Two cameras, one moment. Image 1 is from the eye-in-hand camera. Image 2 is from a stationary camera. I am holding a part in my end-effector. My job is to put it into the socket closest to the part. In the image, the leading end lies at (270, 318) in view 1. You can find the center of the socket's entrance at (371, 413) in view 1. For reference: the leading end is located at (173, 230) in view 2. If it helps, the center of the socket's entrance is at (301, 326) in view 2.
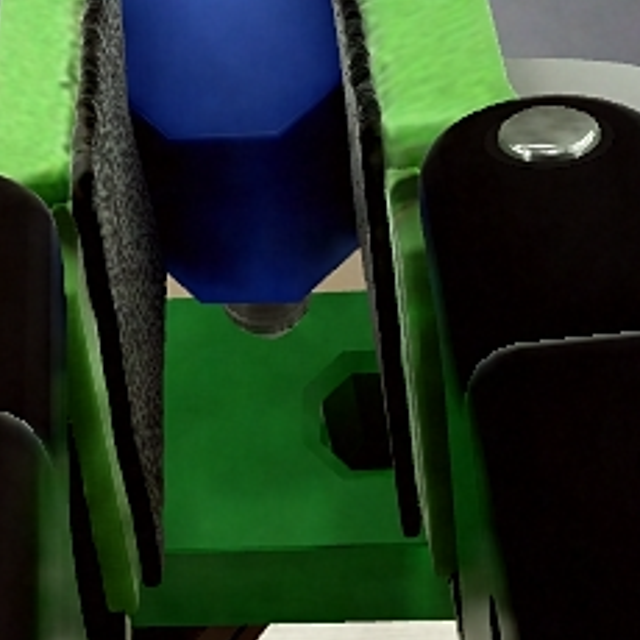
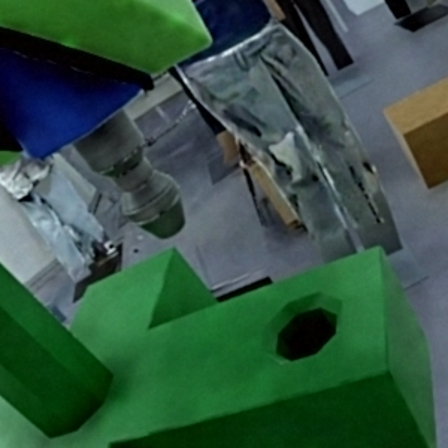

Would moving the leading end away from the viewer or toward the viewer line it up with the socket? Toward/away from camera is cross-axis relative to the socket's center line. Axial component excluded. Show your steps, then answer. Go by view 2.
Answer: View 2: leading end at (173, 230), socket at (301, 326)
View 1: leading end at (270, 318), socket at (371, 413)
Let g be the gap along the axis, d the offset away from view 2's camera, and s the offset to the right in view 2
s ≈ -5.8 mm
In view 2 it looks 18.0 mm out along the axis: 0.8 g + 0.59 d + 0.03 s = 18.0
In view 1 it looks 8.6 mm out along the axis: 0.4 g + 0.87 d + 0.3 s = 8.6
Solving: g = 21.1 mm, d = 2.2 mm
So: Toward

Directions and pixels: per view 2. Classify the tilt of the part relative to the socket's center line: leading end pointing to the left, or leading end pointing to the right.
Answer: Left

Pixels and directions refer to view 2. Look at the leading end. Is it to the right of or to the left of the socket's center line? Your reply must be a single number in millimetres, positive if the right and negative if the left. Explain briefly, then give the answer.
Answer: Leading end at (173, 230), socket at (301, 326)
Gap along the axis ≈ 20.8 mm
Pushed straight in, it lands at (260, 343)
Its miss has a component of 43.1 px to the left
Scale that way ≈ 7.37 px/mm
Offset = 43.1 / 7.37 = 5.8 mm
So: -5.8
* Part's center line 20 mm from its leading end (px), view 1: (249, 183)
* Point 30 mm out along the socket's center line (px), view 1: (340, 251)
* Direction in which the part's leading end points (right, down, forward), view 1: [0.08, 0.47, 0.88]
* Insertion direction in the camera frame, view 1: [0.13, 0.44, 0.89]
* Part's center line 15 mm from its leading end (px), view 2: (100, 130)
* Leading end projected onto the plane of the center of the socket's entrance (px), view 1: (298, 423)
